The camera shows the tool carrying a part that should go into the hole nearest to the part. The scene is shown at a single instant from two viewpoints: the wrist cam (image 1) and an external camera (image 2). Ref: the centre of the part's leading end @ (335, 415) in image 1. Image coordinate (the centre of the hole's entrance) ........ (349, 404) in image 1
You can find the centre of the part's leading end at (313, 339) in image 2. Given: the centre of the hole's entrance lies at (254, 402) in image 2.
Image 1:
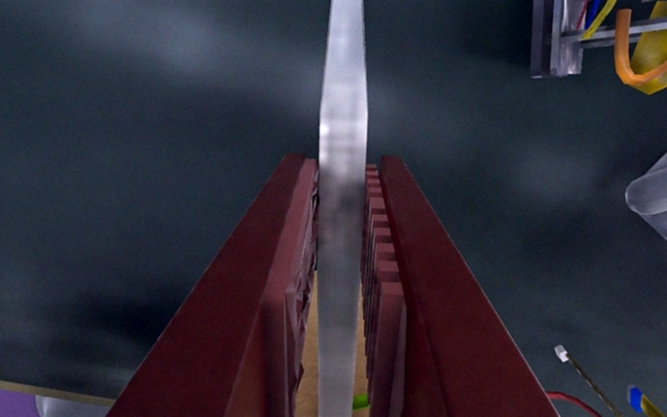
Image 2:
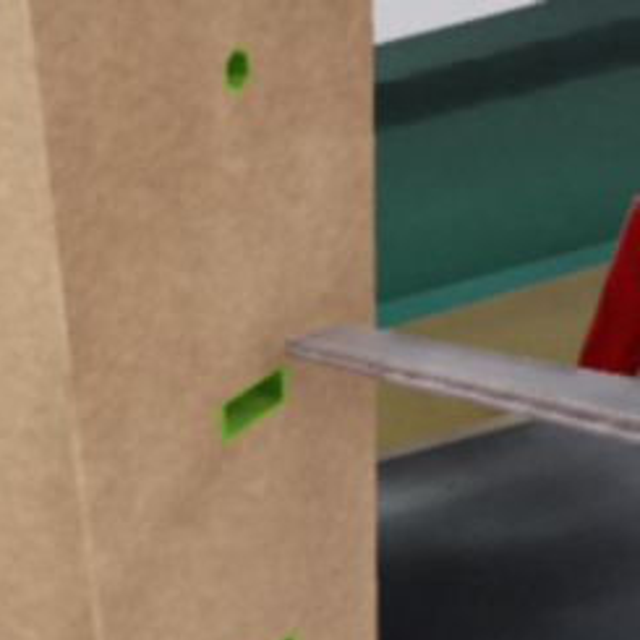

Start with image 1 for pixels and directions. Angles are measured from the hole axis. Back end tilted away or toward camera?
toward

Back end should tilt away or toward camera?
away

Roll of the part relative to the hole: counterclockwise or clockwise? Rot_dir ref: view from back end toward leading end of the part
Clockwise

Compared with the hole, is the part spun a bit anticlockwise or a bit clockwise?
clockwise

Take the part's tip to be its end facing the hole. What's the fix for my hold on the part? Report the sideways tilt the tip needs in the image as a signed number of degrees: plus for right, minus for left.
11°

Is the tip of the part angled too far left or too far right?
Too far left

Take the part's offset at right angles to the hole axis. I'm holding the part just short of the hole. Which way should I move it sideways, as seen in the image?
Right.

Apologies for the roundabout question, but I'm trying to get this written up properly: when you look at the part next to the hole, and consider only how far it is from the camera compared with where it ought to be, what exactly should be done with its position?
Move it farther from the camera

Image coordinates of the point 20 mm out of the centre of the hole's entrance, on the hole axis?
(338, 348)

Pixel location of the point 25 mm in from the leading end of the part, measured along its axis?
(338, 338)

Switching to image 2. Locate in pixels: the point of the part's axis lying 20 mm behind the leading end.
(501, 380)

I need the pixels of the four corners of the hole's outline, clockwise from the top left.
(224, 405), (281, 368), (282, 400), (226, 438)

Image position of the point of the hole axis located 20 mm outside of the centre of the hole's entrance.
(451, 441)

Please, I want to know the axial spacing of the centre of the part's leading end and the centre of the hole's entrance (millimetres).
4.3

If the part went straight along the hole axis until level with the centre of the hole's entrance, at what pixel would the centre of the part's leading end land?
(274, 333)
